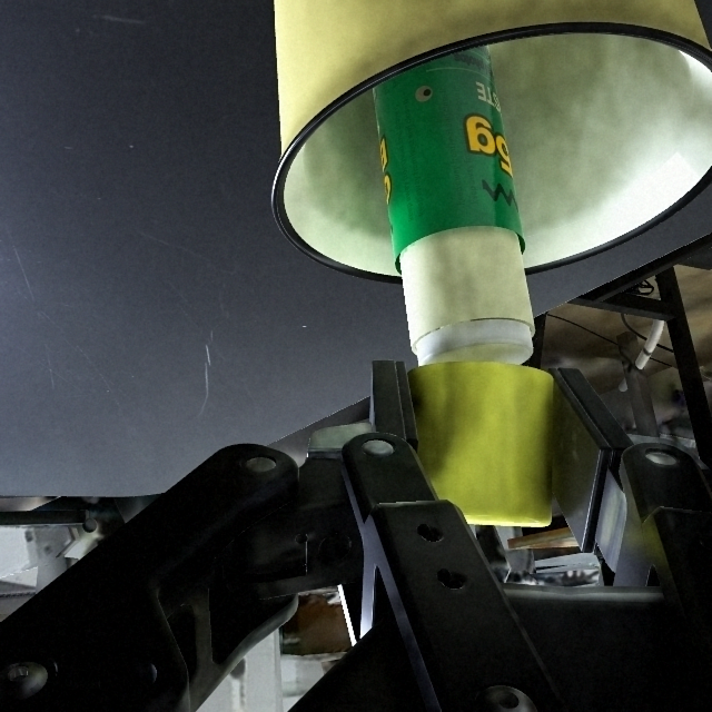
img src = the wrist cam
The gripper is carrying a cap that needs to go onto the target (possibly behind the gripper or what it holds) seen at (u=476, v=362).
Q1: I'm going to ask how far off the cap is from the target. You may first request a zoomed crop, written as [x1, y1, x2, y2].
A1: [320, 240, 650, 570]
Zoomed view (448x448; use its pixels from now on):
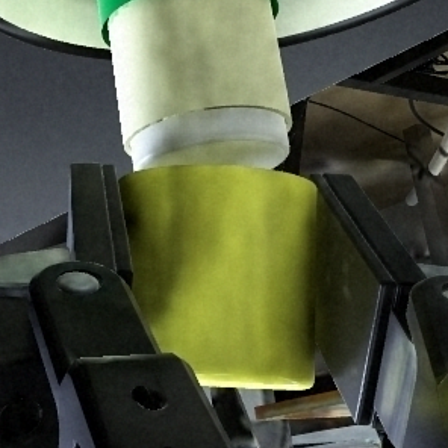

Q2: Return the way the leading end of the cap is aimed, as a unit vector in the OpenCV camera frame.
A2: [0.06, -0.97, 0.22]

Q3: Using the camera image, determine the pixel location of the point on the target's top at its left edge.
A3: (134, 177)

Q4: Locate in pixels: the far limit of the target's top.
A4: (215, 187)

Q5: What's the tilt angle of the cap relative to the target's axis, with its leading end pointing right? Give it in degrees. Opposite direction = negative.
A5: 10

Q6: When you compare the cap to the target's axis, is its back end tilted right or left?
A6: Left

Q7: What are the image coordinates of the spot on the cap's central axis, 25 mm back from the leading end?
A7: (211, 351)

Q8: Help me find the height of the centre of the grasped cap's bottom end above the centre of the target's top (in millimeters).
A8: 4.8 mm

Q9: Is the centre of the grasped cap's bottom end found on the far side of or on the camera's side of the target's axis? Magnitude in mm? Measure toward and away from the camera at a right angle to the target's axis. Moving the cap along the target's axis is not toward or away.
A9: Camera's side, 4.8 mm

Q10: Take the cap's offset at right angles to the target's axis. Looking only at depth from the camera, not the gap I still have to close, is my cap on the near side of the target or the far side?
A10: It's on the near side.

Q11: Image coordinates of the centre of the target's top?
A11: (212, 166)

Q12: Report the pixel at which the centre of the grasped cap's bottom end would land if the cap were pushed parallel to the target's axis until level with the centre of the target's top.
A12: (211, 157)

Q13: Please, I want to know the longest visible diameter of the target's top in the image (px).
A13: 157 px

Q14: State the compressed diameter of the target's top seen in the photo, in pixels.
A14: 46 px

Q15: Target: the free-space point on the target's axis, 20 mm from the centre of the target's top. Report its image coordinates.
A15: (230, 289)

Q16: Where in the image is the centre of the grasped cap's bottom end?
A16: (215, 186)

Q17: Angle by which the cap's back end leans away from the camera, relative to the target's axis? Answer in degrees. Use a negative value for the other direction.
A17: 4

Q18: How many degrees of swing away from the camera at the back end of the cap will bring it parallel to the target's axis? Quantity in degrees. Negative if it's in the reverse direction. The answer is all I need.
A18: -4
